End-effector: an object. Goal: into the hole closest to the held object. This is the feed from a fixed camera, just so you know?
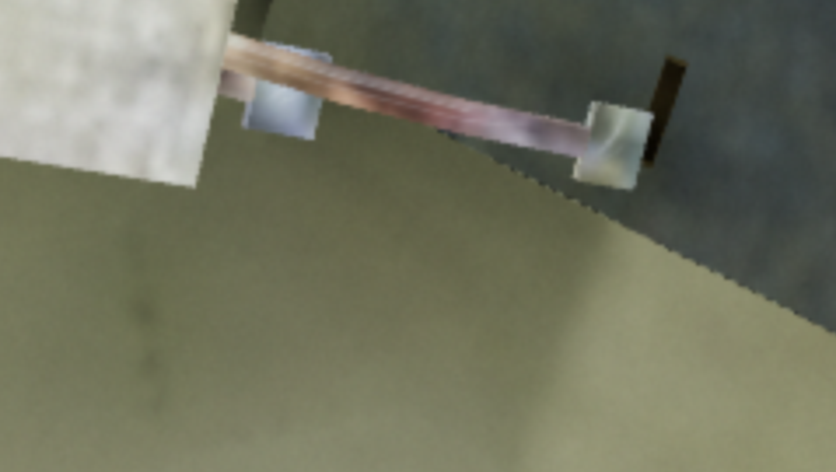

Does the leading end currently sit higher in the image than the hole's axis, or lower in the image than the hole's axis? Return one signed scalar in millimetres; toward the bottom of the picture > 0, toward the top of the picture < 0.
3.9
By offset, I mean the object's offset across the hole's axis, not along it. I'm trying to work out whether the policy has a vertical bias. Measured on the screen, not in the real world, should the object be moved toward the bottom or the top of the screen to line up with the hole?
Top
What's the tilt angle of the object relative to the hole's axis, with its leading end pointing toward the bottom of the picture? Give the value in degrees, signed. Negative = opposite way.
-4
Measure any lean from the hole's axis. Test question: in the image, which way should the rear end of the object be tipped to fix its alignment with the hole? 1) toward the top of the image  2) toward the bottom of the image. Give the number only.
1
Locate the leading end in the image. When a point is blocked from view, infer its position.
[640, 151]
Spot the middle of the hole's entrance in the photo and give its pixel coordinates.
[659, 112]
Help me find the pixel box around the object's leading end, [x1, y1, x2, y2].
[627, 112, 654, 190]
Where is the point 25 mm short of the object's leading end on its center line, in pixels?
[402, 101]
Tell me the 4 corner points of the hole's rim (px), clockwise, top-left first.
[666, 59], [686, 67], [652, 165], [633, 156]
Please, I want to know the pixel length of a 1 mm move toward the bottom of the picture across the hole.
11.2
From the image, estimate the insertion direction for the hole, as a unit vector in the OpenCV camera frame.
[0.72, 0.14, 0.68]
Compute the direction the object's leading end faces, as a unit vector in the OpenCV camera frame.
[0.74, 0.07, 0.67]
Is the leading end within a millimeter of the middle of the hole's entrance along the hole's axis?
yes
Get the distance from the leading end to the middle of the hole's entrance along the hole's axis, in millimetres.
0.9 mm
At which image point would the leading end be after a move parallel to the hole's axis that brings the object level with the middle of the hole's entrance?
[648, 154]
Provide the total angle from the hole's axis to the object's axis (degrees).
4°
